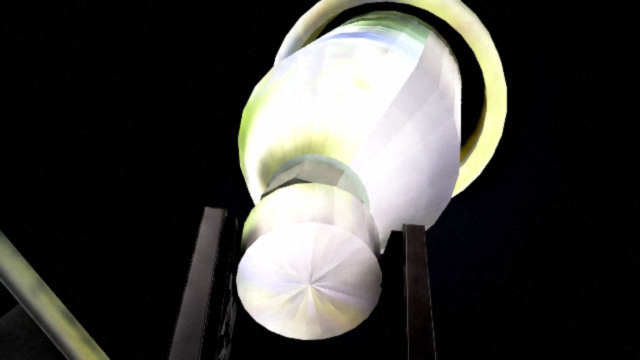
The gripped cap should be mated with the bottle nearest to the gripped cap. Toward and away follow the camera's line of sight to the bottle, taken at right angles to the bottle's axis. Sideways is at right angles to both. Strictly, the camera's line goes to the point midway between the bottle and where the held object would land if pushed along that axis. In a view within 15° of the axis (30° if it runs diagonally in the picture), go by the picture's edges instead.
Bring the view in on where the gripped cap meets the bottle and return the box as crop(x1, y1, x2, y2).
crop(230, 130, 440, 340)
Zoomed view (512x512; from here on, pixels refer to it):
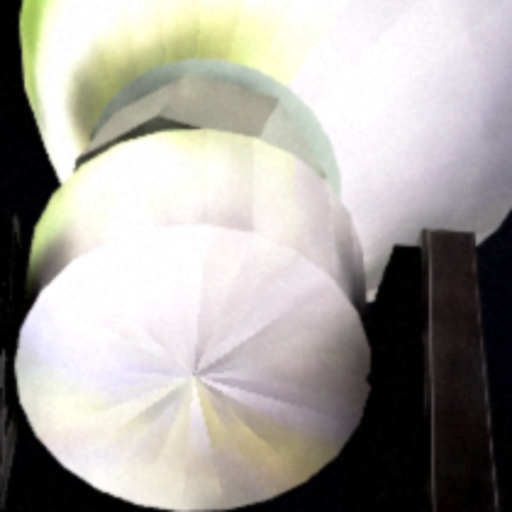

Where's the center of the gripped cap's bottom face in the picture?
(196, 260)

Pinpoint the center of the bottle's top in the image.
(178, 238)

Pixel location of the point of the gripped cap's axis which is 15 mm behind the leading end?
(193, 365)

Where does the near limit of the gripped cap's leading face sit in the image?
(268, 135)

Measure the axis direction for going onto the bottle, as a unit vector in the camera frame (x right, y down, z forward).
[0.21, -0.34, 0.92]

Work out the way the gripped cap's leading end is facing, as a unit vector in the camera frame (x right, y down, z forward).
[0.00, -0.47, 0.88]

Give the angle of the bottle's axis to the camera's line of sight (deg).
28°

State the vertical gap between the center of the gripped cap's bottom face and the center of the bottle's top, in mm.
5.2 mm

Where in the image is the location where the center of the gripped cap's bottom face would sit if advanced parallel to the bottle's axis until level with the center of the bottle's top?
(209, 236)

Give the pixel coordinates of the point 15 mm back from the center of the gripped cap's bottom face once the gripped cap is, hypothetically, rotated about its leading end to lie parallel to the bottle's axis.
(153, 340)

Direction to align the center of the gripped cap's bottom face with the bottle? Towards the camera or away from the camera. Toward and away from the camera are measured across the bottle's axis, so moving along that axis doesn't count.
Away

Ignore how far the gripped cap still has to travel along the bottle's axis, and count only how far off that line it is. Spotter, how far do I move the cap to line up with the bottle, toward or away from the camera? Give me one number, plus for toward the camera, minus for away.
-1.7 mm

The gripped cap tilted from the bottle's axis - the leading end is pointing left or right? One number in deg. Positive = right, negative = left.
-14

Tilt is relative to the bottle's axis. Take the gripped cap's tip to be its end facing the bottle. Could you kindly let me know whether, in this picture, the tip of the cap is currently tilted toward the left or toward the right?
The tip is tilted toward the left.

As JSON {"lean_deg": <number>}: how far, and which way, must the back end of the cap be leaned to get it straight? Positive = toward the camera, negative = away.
{"lean_deg": 2}

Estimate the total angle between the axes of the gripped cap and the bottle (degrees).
14°
